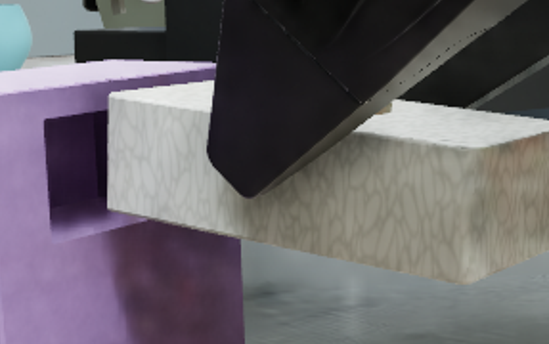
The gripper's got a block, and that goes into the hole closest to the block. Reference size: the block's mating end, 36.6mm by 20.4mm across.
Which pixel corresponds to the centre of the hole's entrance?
(124, 166)
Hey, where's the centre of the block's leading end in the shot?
(171, 140)
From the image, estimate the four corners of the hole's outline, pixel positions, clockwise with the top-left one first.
(42, 119), (190, 97), (195, 207), (51, 244)
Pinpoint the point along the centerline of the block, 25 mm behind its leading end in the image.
(284, 159)
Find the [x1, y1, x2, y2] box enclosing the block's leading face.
[101, 77, 234, 210]
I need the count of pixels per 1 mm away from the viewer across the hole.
3.9
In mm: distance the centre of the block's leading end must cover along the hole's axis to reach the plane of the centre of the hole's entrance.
3.1 mm
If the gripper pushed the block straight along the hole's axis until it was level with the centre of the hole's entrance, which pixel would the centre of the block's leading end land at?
(158, 139)
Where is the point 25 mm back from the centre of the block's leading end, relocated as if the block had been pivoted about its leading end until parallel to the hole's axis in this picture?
(282, 148)
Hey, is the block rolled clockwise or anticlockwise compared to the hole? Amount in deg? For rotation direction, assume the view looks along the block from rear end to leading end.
1° clockwise
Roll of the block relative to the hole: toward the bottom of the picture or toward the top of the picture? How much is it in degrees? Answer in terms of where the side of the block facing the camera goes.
1° up
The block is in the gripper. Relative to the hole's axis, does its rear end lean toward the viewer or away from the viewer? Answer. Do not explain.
Away
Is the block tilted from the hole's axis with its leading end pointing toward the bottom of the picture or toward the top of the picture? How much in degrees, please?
4° up
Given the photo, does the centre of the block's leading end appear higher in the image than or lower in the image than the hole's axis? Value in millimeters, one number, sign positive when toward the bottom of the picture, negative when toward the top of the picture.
-5.4
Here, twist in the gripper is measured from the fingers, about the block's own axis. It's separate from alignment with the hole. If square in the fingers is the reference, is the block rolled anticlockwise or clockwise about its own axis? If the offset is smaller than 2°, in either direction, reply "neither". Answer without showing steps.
Clockwise
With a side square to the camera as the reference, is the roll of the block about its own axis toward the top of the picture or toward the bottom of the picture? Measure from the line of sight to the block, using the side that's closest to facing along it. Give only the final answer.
Down
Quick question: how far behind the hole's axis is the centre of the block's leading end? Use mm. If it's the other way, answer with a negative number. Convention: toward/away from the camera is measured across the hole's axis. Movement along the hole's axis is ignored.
8.5
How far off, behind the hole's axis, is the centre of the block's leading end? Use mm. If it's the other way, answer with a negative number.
8.5
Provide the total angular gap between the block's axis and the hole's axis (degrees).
5
